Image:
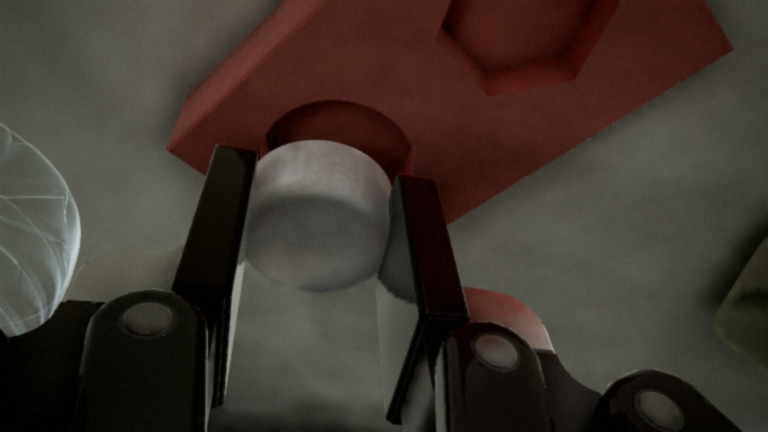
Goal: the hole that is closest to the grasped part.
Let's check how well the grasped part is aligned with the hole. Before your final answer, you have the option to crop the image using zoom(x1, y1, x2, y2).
zoom(140, 0, 460, 320)
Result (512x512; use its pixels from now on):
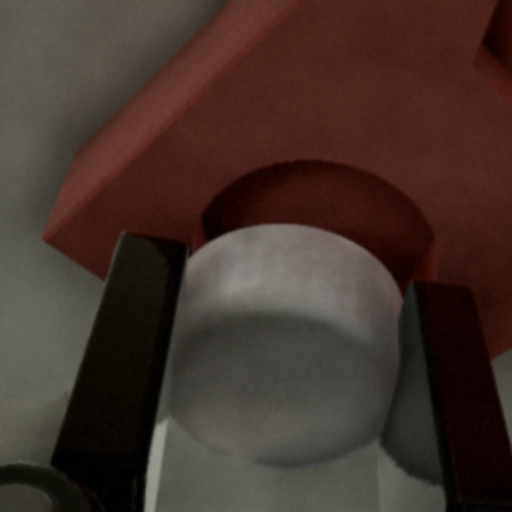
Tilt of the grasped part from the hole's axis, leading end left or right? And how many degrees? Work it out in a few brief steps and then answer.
Leading end at (288, 316)
10 mm back along its center line: (281, 377)
If it were straight, that would be at (281, 378)
The difference has a component of 0.1 px left
At about 9.09 px/mm, that's 0.1 / 9.09 = 0.0 mm
Its back end leans asin(0.0 / 10) = 0° that way
Answer: 0°
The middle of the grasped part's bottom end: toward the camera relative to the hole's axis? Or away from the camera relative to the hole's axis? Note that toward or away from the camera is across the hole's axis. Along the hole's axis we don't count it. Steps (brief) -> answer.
Leading end at (288, 316), hole at (315, 262)
Gap along the axis ≈ 5.2 mm
Pushed straight in, it lands at (291, 287)
Its miss has a component of 26.9 px away from the camera
Scale that way ≈ 6.32 px/mm
Offset = 26.9 / 6.32 = 4.3 mm
Answer: away
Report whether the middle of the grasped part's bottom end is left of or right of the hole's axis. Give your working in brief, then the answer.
Leading end at (288, 316), hole at (315, 262)
Gap along the axis ≈ 5.2 mm
Pushed straight in, it lands at (291, 287)
Its miss has a component of 21.2 px left
Scale that way ≈ 8.36 px/mm
Offset = 21.2 / 8.36 = 2.5 mm
Answer: left
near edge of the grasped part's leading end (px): (296, 224)
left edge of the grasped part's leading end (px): (170, 304)
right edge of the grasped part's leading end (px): (403, 328)
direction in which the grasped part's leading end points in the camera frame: [0.01, -0.70, 0.72]
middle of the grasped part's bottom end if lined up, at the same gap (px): (312, 292)
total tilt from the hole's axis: 0°
